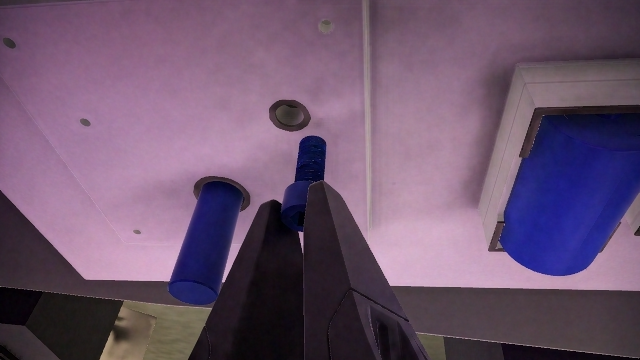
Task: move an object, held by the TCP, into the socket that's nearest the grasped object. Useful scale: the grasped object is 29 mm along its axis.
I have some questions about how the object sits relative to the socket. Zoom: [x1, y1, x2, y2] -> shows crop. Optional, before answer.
[240, 80, 390, 230]
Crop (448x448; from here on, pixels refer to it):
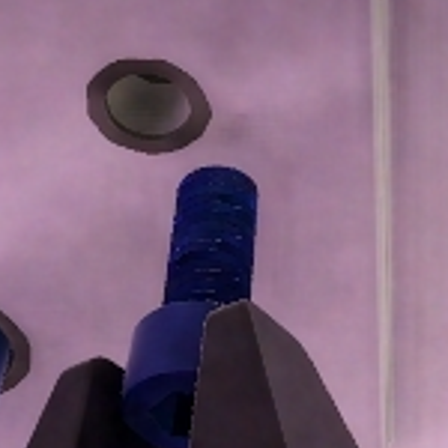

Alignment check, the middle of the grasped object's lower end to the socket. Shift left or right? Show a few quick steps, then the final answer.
Leading end at x=218, y=191, socket at x=147, y=107
Gap along the axis ≈ 7.7 mm
Pushed straight in, it lands at x=224, y=142
Its miss has a component of 81.3 px right
Scale that way ≈ 9.54 px/mm
Offset = 81.3 / 9.54 = 8.5 mm
=> left

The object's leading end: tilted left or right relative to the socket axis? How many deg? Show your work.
Leading end at x=218, y=191
20 mm back along its center line: x=199, y=343
If it were straight, that would be at x=199, y=339
The difference has a component of 1.3 px right
At about 10.91 px/mm, that's 1.3 / 10.91 = 0.1 mm
Its rear end leans asin(0.1 / 20) = 0° that way
=> 0°

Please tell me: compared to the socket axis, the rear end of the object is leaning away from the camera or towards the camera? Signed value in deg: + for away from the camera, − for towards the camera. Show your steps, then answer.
Leading end at x=218, y=191
20 mm back along its center line: x=199, y=343
If it were straight, that would be at x=199, y=339
The difference has a component of 4.0 px away from the camera
At about 7.12 px/mm, that's 4.0 / 7.12 = 0.6 mm
Its rear end leans asin(0.6 / 20) = 2° that way, so its leading end points towards the camera
=> 2

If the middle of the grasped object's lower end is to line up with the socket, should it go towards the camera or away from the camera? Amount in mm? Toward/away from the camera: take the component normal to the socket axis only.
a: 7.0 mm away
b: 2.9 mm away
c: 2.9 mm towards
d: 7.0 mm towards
c

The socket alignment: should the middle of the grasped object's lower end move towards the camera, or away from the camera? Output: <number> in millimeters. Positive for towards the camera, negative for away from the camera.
2.9

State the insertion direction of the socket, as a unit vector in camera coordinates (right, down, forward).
[0.08, -0.73, 0.68]

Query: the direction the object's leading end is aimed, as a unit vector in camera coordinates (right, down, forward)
[0.07, -0.75, 0.66]

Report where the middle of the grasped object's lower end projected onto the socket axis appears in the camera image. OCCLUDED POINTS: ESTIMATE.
x=138, y=156
